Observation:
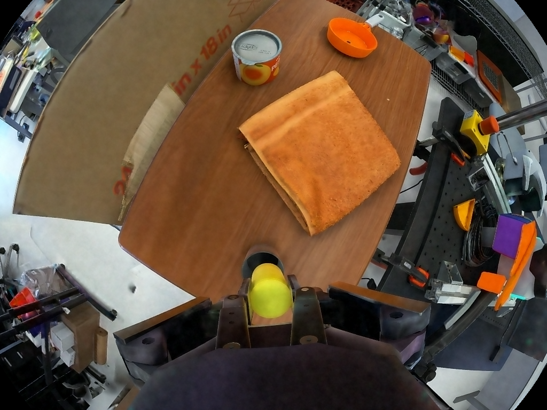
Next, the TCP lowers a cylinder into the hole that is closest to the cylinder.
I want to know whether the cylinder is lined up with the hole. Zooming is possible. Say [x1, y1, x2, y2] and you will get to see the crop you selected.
[230, 210, 330, 310]
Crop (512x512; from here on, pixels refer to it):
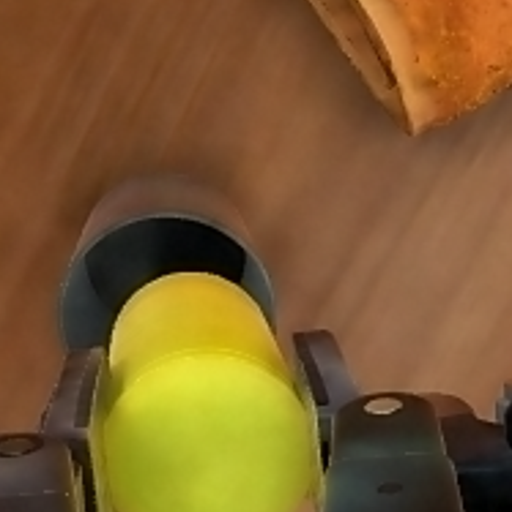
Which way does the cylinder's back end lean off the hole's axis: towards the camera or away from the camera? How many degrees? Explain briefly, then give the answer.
If it were straight, the cylinder would be seen about 17° from end-on
It's seen about 15° from end-on
Its back end leans 17 - 15 = 2° towards the camera, so its leading end points away from the camera
So: 2° towards
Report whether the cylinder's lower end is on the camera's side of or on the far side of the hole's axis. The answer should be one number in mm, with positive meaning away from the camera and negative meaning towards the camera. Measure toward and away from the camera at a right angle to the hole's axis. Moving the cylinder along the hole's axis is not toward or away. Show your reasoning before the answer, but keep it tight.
Leading end at (190, 348), hole at (167, 318)
Gap along the axis ≈ 15.4 mm
Pushed straight in, it lands at (188, 326)
Its miss has a component of 9.1 px away from the camera
Scale that way ≈ 4.75 px/mm
Offset = 9.1 / 4.75 = 1.9 mm
So: 1.9
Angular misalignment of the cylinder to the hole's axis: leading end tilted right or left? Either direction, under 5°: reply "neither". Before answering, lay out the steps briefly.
Leading end at (190, 348)
50 mm back along its center line: (204, 436)
If it were straight, that would be at (200, 446)
The difference has a component of 4.3 px right
At about 7.04 px/mm, that's 4.3 / 7.04 = 0.6 mm
Its back end leans asin(0.6 / 50) = 1° that way, so its leading end points left
So: neither
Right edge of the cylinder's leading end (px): (270, 342)
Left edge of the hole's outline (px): (62, 322)
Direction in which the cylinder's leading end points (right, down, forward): [-0.07, 0.07, 1.00]
